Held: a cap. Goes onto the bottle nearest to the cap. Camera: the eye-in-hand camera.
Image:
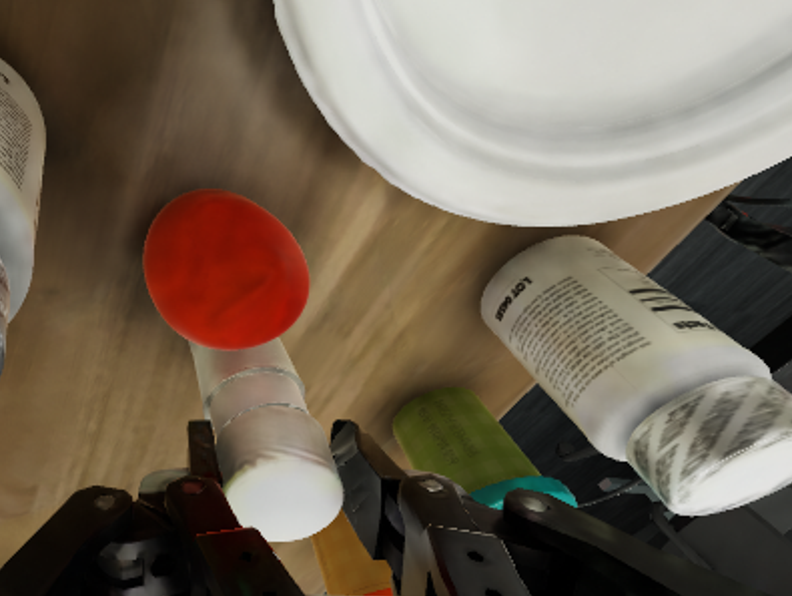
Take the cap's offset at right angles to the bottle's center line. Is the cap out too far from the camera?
No

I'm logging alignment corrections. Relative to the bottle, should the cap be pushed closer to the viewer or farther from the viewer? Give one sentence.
It should be pushed farther from the viewer.

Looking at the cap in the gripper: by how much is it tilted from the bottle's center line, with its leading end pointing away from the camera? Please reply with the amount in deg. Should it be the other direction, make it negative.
11

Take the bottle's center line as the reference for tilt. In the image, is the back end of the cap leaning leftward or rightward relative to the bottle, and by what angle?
Leftward, 3°
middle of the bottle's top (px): (264, 435)
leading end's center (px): (269, 448)
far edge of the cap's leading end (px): (281, 486)
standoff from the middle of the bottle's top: 5.9 mm
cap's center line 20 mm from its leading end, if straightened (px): (290, 512)
